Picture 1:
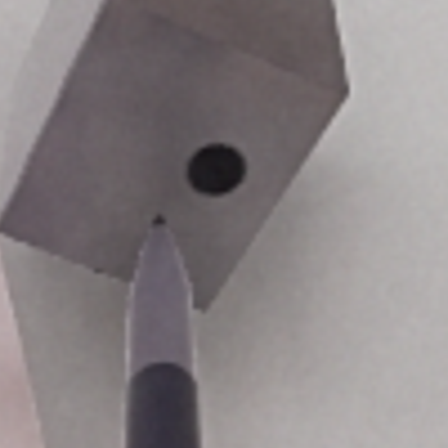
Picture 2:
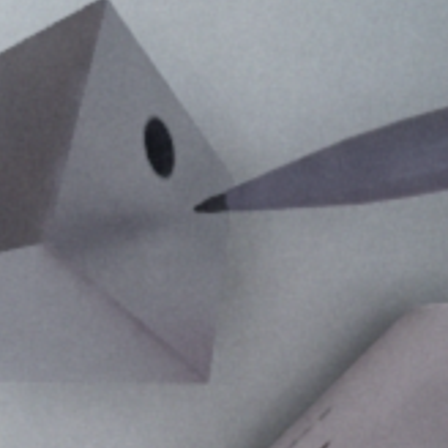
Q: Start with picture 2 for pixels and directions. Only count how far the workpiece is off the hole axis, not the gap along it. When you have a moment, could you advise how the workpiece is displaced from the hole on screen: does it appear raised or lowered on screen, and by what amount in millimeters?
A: Lowered, 9 mm
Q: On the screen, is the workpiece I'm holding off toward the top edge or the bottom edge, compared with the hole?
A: bottom
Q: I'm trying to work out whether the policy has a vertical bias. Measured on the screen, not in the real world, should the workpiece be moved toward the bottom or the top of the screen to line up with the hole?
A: Top
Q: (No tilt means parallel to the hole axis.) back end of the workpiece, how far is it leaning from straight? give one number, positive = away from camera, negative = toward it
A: -5°
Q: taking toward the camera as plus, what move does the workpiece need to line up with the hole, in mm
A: +4 mm
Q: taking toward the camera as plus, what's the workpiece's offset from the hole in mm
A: -4 mm
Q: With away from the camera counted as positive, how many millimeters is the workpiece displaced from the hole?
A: 4 mm
